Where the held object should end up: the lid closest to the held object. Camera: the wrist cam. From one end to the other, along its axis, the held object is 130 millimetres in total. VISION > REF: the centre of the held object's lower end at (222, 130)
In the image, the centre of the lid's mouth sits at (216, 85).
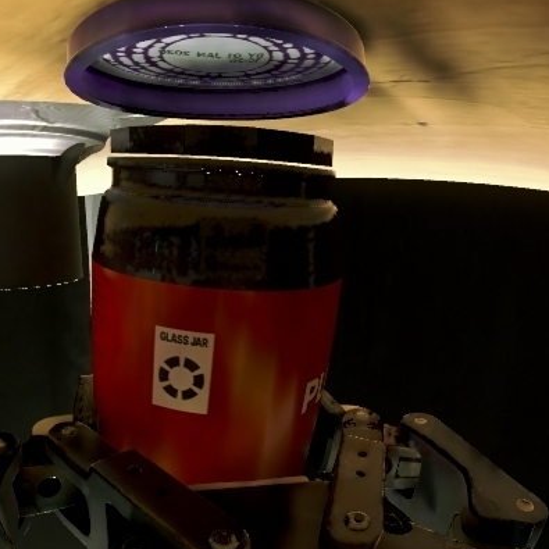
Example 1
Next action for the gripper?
Tilt the held object's tail end 2° right and 8° toward the camera, pivoting on its leading end. Move the held object 0.9 mm left and 24.1 mm toward the camera. Then push it straight in.
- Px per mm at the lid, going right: 4.5
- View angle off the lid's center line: 73°
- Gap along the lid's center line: 5.6 mm
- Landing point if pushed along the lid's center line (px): (221, 110)
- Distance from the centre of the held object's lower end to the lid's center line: 24.2 mm
